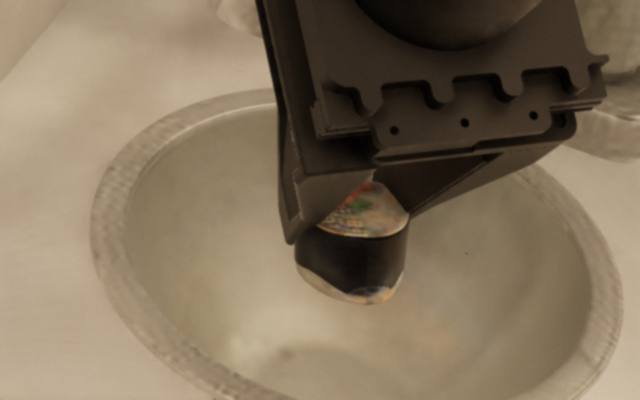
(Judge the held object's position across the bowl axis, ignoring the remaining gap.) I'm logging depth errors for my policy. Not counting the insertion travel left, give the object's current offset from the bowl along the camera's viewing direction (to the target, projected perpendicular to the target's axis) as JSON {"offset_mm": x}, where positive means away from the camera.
{"offset_mm": -15.8}
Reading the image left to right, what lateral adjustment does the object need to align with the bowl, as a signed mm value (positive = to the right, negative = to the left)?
+0.9 mm
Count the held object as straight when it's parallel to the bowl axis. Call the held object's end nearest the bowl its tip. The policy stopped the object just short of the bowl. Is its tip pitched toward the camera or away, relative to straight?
Its tip is pitched toward the camera.
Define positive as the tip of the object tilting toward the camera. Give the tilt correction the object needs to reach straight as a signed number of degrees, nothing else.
-5.7
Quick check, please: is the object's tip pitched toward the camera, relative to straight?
Yes
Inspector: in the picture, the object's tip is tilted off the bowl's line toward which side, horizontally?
Right
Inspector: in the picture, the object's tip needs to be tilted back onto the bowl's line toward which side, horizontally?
Left
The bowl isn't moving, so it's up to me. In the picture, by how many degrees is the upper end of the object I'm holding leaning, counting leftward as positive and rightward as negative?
3.5°
